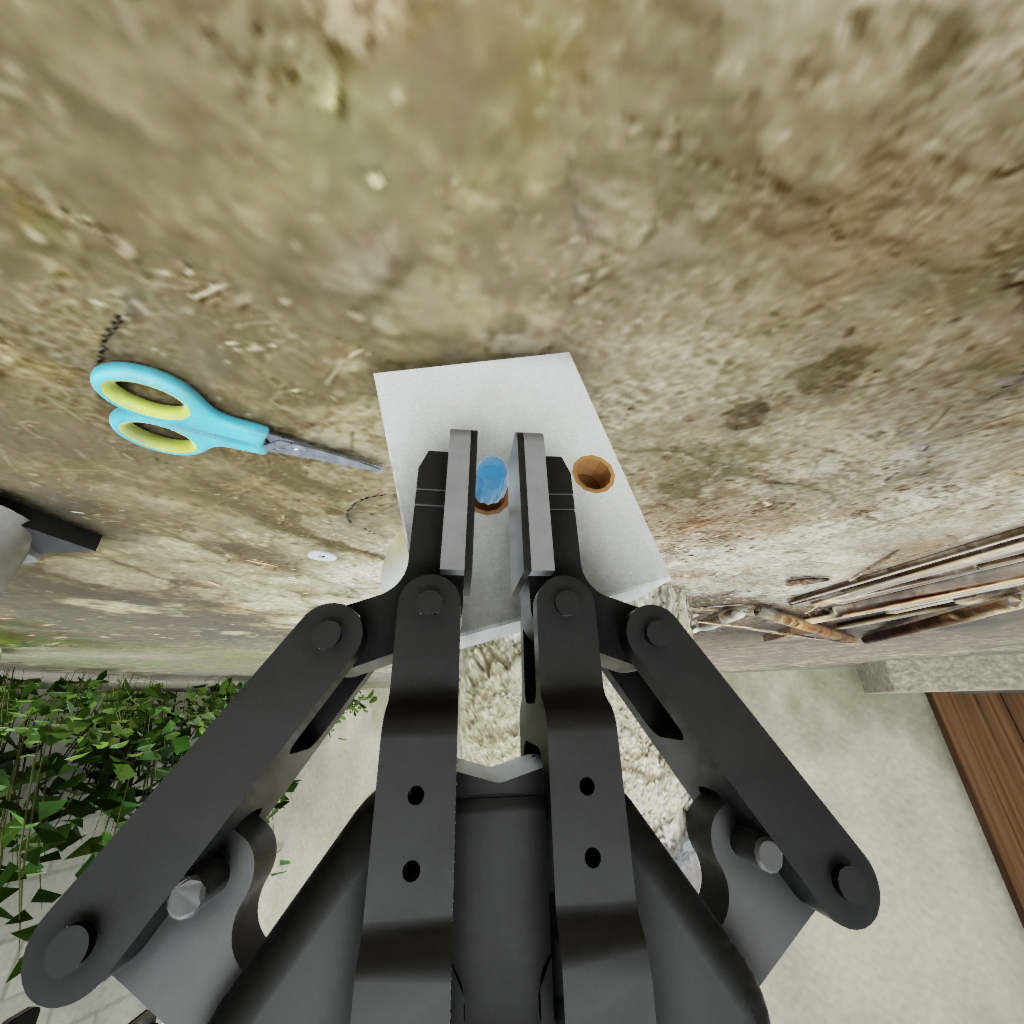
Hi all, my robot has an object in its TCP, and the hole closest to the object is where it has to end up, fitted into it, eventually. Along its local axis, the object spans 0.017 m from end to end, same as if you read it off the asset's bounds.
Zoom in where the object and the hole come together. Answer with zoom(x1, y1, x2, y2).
zoom(440, 440, 560, 560)
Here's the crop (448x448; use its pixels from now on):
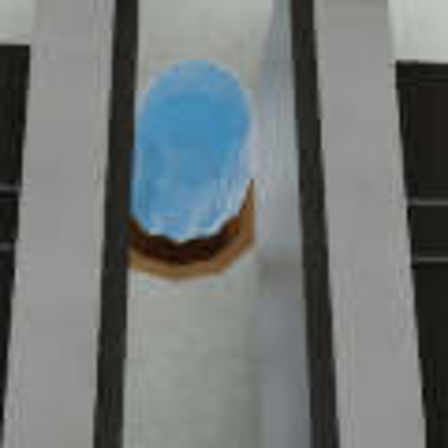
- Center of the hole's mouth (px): [176, 201]
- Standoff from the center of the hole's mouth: 2.9 mm
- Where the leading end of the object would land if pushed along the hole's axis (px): [177, 195]
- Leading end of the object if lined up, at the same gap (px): [179, 185]
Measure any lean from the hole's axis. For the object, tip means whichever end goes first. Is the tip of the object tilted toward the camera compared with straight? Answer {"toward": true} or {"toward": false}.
{"toward": false}
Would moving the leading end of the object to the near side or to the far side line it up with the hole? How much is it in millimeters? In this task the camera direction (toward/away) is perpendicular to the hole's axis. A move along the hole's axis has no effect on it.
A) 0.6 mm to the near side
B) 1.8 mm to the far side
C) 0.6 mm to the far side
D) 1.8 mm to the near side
A
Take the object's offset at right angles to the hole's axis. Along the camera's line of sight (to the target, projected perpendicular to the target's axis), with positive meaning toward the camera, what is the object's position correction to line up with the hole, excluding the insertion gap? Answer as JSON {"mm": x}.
{"mm": 0.6}
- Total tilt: 10°
